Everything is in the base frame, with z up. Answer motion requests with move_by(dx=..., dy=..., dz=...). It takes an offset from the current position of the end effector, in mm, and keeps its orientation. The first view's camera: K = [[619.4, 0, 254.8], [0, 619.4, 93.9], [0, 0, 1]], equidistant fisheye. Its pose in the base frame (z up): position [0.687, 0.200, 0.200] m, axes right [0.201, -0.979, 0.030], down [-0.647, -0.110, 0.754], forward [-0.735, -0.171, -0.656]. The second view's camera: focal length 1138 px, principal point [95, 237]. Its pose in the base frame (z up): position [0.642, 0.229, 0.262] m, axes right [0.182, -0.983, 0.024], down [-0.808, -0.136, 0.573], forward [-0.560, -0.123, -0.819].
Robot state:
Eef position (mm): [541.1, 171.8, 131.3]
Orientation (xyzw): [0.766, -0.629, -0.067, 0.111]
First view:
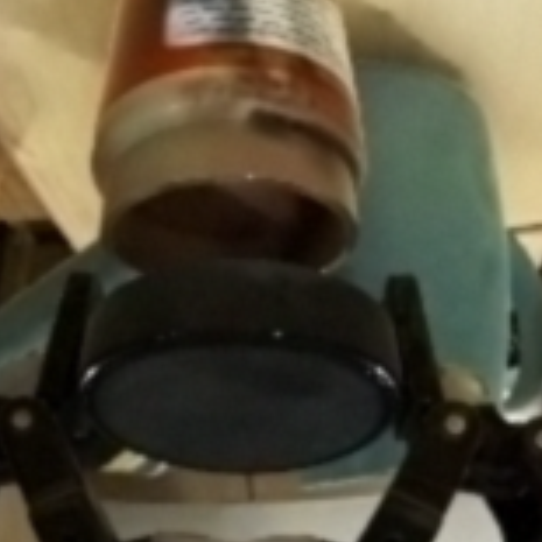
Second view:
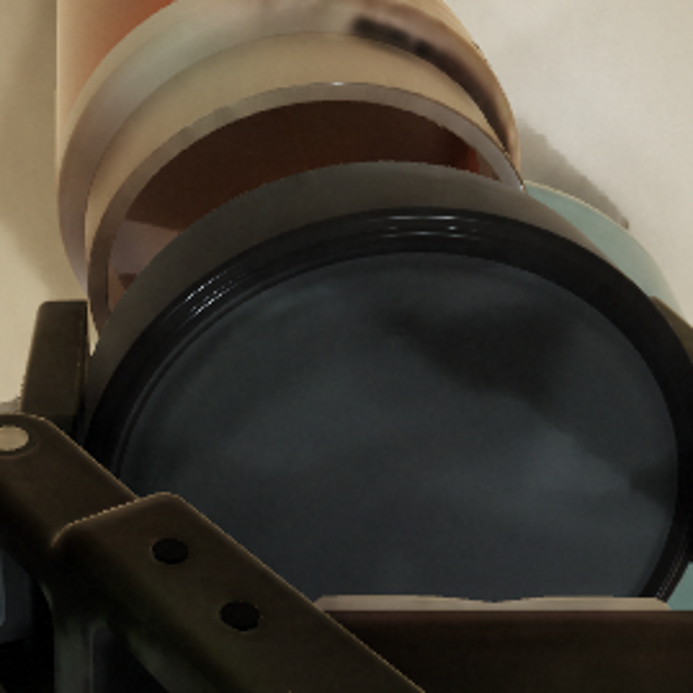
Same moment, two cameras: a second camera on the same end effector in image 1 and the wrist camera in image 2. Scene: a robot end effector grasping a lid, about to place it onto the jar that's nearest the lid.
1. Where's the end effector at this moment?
[541.1, 171.8, 131.3]

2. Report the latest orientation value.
[0.766, -0.629, -0.067, 0.111]

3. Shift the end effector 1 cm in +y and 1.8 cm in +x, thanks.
move_by(dx=18.0, dy=10.0, dz=0.0)
